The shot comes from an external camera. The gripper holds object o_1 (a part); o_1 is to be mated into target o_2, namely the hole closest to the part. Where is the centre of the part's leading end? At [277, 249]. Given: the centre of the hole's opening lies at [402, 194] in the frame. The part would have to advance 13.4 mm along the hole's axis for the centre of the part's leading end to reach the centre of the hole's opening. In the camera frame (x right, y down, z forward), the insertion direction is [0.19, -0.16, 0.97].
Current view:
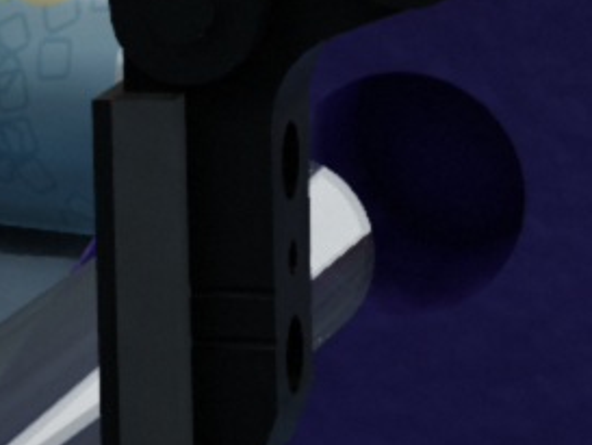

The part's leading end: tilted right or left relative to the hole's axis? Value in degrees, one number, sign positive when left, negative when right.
-0.3

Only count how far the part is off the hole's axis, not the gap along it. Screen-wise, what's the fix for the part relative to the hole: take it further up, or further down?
Take it further up on the screen.

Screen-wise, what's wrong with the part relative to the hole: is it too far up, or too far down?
It's too far down on the screen.

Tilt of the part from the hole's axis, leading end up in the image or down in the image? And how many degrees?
1.6 deg down

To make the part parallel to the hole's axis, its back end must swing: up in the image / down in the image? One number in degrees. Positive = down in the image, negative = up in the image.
1.6
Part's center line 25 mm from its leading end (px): [221, 294]
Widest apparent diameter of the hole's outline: 248 px
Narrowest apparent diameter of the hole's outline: 237 px
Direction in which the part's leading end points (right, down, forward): [0.20, -0.13, 0.97]
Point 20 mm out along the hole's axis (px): [364, 232]
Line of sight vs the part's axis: 15.8 deg
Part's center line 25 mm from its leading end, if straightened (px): [223, 302]
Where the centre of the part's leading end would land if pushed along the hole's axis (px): [305, 223]
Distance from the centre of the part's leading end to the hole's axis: 11 mm
